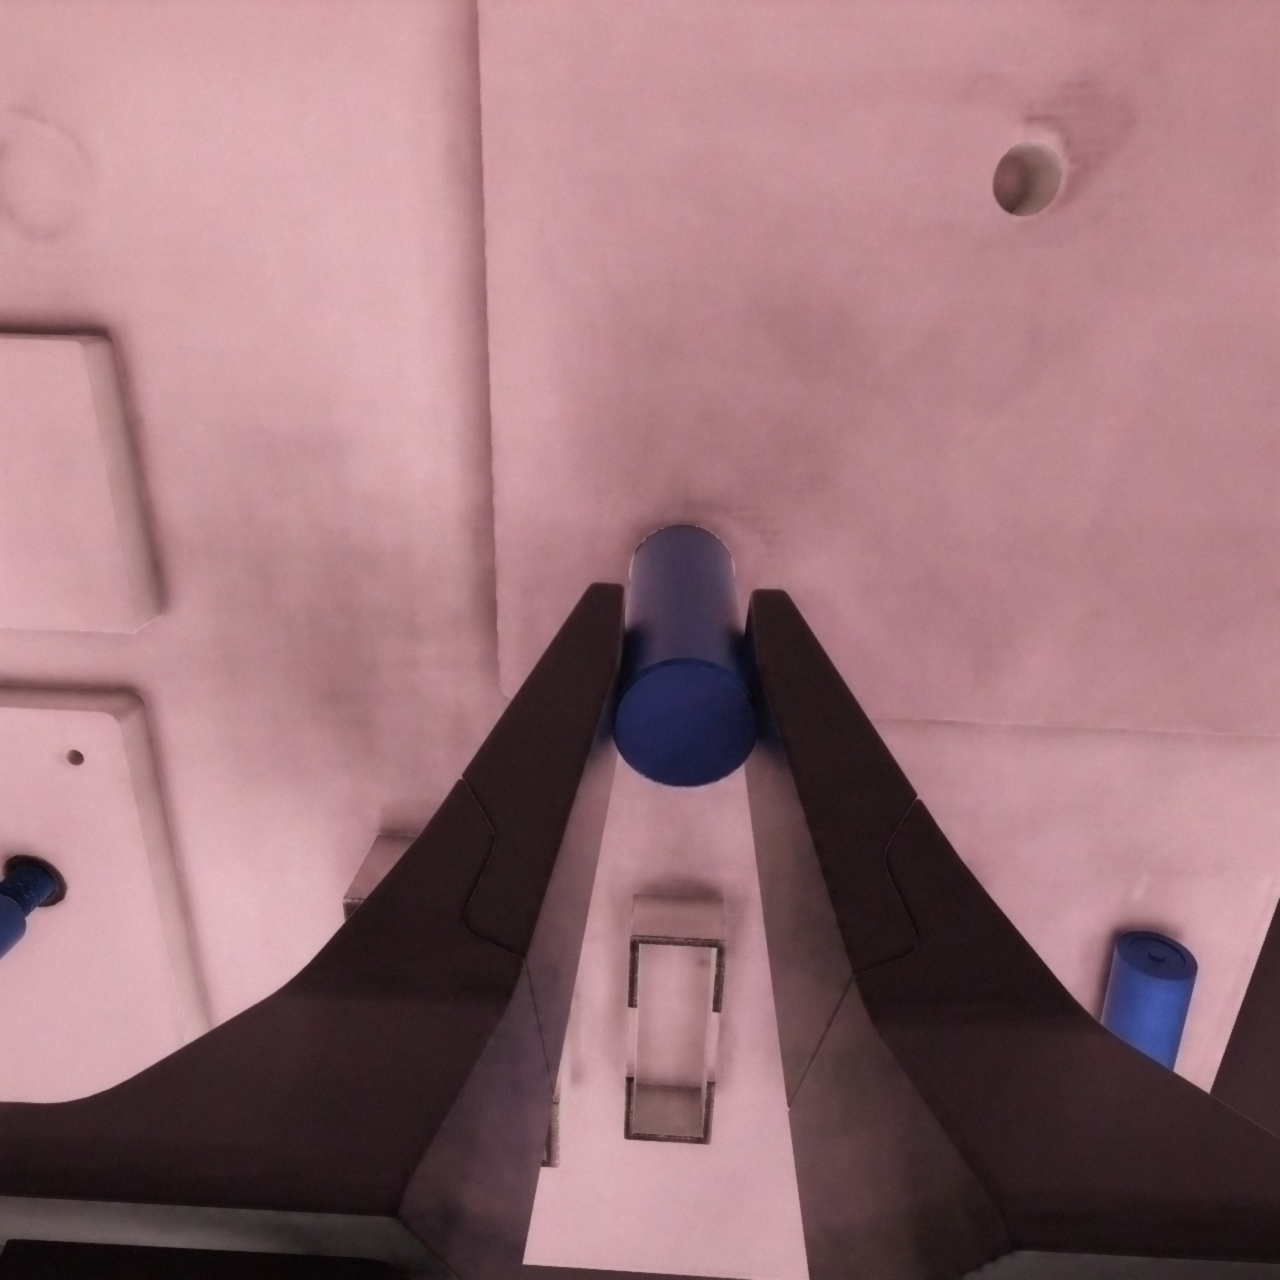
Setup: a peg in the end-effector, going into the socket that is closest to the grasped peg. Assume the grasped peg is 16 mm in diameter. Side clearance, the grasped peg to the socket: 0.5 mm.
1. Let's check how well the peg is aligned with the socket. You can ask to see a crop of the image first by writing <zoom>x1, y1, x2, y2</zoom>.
<zoom>500, 460, 880, 840</zoom>
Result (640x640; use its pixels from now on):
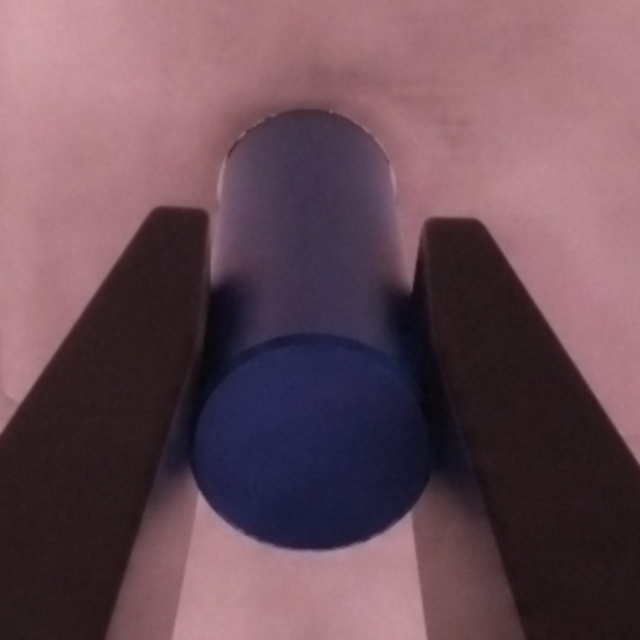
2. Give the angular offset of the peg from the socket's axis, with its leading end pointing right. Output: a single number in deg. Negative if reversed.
-1
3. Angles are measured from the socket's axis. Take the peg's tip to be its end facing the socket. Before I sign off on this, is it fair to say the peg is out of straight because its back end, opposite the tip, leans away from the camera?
Yes
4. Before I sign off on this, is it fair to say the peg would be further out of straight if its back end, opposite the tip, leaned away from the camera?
Yes
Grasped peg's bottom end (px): (306, 189)
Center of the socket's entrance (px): (306, 197)
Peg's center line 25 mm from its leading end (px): (308, 294)
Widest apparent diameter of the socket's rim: 179 px
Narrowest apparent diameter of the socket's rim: 170 px
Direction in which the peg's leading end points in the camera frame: [0.04, -0.40, 0.92]
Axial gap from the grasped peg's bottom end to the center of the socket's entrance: 3.3 mm
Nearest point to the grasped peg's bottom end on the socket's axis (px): (306, 207)
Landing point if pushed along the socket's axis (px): (307, 179)
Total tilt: 2°
